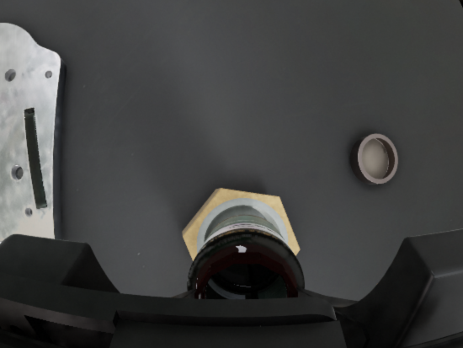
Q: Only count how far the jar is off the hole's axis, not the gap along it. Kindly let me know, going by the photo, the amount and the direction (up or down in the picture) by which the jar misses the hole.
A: Down, 4 mm
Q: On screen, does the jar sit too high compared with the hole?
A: No
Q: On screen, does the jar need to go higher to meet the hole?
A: Yes
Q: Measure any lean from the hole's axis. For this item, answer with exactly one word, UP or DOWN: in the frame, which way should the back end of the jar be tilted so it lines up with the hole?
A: UP
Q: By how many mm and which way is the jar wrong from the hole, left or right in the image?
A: 3 mm left
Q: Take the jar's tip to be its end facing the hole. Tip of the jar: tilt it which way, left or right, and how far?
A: 11° to the left
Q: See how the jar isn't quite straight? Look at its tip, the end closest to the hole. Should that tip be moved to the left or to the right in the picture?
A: Left
